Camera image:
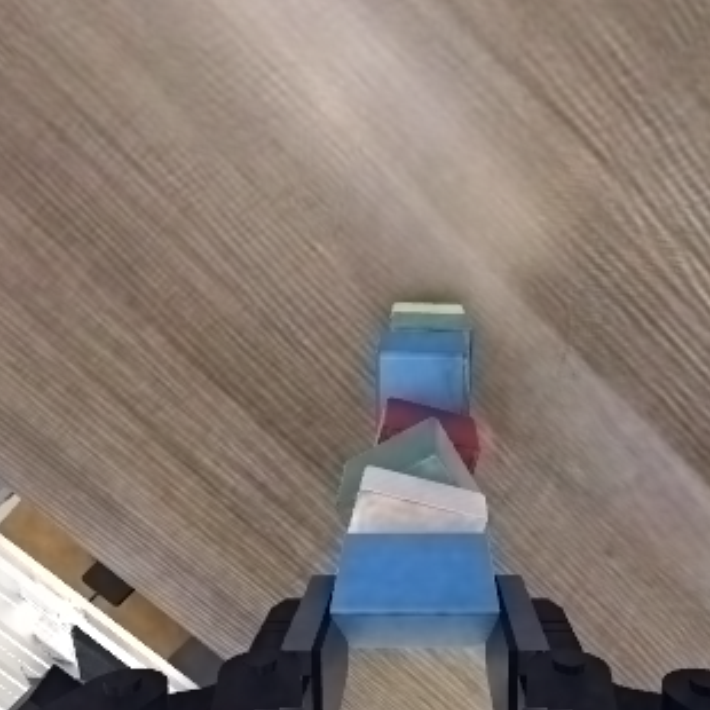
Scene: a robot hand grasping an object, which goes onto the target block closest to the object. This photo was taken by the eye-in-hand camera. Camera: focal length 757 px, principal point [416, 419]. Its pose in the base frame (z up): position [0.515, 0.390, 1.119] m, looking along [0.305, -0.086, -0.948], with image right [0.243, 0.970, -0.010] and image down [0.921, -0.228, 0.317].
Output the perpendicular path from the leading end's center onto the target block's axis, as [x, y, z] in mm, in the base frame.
[1.6, -2.5, 0.0]
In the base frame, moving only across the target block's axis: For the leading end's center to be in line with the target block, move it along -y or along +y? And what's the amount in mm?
-y, 3 mm
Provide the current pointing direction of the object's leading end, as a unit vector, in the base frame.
[-0.02, 0.00, -1.00]
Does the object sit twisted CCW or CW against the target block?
It sits twisted 16° CCW.
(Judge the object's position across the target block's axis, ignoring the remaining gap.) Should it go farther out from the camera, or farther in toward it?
Farther out from the camera, 2 mm.
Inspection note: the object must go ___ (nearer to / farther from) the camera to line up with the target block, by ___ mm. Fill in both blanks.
Farther from, 2 mm
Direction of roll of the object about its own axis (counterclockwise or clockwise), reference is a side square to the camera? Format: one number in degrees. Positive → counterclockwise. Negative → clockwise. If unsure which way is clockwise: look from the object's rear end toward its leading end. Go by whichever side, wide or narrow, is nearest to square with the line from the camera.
+1
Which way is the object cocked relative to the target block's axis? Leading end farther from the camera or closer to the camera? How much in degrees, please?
Closer, 1°
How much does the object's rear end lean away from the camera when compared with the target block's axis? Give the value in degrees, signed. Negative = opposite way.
+1
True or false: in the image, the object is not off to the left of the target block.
True
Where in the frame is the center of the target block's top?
[408, 557]
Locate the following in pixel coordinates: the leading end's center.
[416, 588]
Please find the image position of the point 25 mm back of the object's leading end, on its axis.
[415, 663]
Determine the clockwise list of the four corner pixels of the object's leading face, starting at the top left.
[345, 529], [487, 529], [484, 644], [350, 644]
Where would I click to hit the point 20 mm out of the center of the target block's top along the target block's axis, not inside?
[407, 603]
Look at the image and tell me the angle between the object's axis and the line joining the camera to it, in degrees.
32°
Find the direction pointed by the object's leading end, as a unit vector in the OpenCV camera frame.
[0.01, -0.34, 0.94]
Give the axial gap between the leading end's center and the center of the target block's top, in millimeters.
17 mm
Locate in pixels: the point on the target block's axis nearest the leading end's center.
[407, 597]
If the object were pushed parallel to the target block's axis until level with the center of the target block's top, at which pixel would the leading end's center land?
[417, 549]
